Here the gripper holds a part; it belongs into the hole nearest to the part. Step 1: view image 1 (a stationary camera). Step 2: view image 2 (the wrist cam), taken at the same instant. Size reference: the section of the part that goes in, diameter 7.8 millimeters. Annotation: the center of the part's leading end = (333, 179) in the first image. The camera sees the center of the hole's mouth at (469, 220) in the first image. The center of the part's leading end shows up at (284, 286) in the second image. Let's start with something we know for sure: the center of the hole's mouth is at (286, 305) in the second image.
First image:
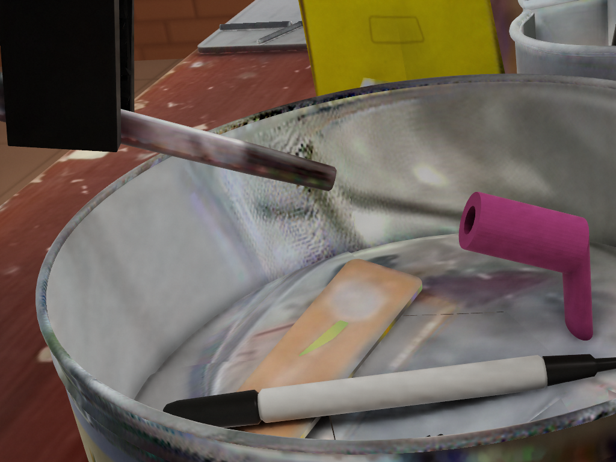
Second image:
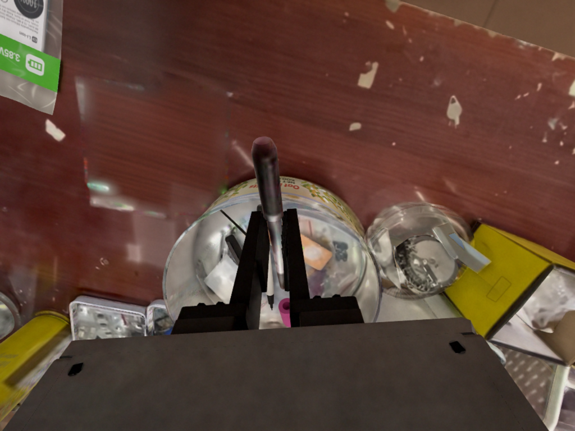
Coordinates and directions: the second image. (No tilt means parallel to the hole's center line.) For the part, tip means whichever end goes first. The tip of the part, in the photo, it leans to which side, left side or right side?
left

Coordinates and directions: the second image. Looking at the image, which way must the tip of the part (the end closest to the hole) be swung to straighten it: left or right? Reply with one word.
right

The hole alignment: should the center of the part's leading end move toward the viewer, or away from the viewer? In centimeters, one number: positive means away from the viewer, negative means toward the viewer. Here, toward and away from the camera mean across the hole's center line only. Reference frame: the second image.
0.18

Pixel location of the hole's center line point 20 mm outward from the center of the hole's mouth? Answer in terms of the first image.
(403, 204)

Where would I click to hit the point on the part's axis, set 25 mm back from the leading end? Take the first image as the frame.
(247, 158)

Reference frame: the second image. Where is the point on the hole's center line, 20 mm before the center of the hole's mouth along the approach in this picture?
(284, 296)

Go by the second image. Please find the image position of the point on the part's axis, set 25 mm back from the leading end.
(281, 270)

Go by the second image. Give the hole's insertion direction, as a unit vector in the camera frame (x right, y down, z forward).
[0.12, 0.70, 0.70]

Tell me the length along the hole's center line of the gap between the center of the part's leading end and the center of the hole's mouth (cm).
4.08

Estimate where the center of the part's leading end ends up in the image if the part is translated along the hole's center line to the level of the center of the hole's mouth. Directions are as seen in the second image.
(289, 306)

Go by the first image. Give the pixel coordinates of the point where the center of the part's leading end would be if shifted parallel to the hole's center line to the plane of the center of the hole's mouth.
(469, 212)
